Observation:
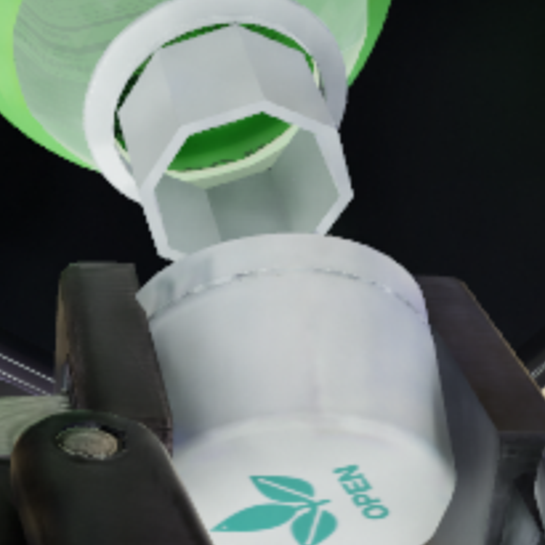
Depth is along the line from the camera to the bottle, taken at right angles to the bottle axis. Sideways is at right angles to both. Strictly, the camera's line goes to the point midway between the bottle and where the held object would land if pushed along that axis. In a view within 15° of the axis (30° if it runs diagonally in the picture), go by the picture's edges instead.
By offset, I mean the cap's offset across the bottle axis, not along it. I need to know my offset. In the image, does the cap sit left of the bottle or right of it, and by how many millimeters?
Left of it, 2 mm

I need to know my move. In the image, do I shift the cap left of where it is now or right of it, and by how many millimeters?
Right of it, 2 mm

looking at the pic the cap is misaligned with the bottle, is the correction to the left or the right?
to the right

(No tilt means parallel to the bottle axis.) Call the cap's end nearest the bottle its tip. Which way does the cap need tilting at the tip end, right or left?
Left

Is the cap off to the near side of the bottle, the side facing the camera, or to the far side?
near

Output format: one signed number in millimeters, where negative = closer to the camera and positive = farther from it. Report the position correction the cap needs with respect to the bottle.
4

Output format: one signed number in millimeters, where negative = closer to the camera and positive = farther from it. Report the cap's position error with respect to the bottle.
-4

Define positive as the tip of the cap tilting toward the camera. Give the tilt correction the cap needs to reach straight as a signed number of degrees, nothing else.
-12

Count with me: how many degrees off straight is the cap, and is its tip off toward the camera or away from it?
12 degrees, toward the camera.

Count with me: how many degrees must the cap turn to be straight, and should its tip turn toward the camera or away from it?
12 degrees, away from the camera.
